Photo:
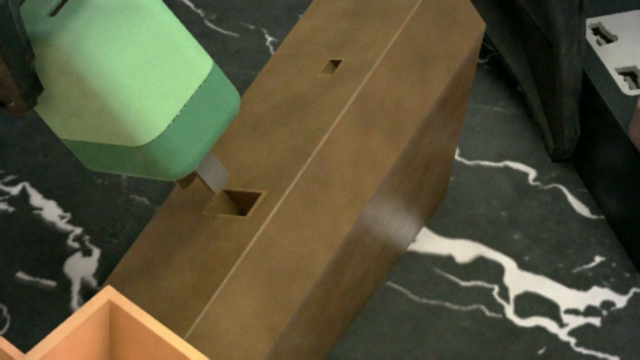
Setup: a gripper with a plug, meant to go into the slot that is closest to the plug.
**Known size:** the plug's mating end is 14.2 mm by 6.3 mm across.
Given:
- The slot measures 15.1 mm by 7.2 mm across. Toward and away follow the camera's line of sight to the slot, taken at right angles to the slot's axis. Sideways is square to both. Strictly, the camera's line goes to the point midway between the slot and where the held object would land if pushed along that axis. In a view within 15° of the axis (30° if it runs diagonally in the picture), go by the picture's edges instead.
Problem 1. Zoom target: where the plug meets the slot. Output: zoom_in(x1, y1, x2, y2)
zoom_in(30, 20, 310, 300)
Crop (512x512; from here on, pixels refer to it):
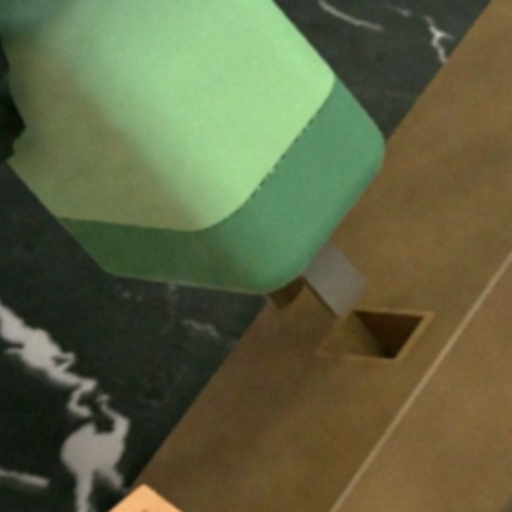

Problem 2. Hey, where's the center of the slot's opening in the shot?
(372, 334)

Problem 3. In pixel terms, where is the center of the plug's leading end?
(324, 300)

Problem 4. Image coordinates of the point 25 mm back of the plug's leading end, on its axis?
(209, 167)

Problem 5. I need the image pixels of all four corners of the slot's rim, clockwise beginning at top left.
(352, 309), (424, 316), (394, 359), (322, 351)

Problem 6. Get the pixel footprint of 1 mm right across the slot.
7.8

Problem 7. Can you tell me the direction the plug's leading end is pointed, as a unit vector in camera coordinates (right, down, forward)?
[0.53, 0.66, 0.53]

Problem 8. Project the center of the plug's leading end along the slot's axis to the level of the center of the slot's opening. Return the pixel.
(352, 331)

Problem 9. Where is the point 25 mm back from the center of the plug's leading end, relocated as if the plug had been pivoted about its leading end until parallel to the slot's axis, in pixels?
(206, 167)

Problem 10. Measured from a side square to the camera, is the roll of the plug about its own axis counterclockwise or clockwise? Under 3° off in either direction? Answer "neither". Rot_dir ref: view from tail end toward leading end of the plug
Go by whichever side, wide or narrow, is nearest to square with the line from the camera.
Counterclockwise

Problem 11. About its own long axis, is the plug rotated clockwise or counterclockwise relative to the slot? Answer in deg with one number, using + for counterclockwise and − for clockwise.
-1

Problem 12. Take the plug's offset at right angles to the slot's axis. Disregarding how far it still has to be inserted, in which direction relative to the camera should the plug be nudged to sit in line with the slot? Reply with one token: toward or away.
toward

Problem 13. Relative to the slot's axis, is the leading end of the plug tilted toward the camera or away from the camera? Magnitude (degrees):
1° away

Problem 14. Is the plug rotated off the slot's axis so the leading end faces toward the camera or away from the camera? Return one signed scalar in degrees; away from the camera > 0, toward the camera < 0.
1

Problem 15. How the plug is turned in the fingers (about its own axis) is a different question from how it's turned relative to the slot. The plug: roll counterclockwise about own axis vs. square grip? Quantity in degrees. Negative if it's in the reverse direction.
-2
